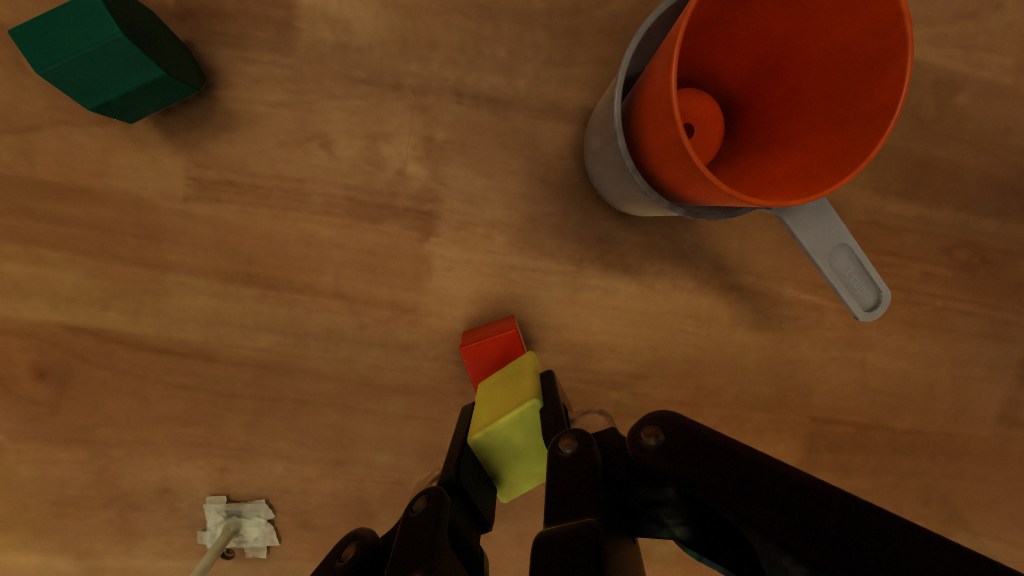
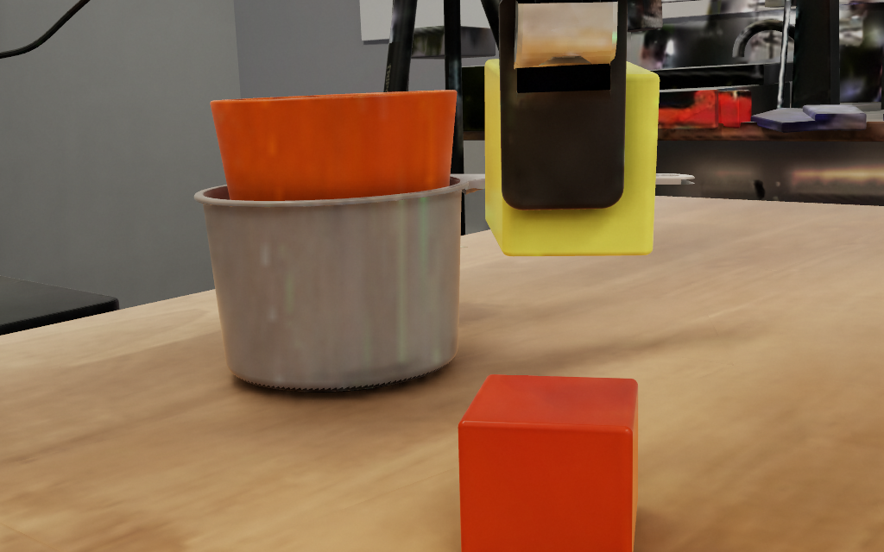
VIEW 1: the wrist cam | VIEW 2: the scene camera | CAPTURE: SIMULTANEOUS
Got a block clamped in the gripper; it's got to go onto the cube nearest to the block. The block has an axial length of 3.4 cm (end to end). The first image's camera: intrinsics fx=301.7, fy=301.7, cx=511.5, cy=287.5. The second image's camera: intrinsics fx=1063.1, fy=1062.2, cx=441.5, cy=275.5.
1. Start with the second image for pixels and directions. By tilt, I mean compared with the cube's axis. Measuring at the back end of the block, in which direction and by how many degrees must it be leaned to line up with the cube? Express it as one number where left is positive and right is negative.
+2°

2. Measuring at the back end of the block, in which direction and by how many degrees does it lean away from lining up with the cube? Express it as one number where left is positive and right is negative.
-2°

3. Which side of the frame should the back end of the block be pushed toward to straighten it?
Left

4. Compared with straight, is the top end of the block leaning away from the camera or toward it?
Toward

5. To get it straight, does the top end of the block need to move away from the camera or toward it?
Away

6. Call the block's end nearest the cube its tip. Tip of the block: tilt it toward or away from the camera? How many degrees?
Toward, 7°

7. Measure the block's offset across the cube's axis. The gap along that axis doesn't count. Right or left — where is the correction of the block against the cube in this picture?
Left

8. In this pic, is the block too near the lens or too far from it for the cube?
Too far

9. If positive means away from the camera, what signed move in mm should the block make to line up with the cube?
-7.9 mm
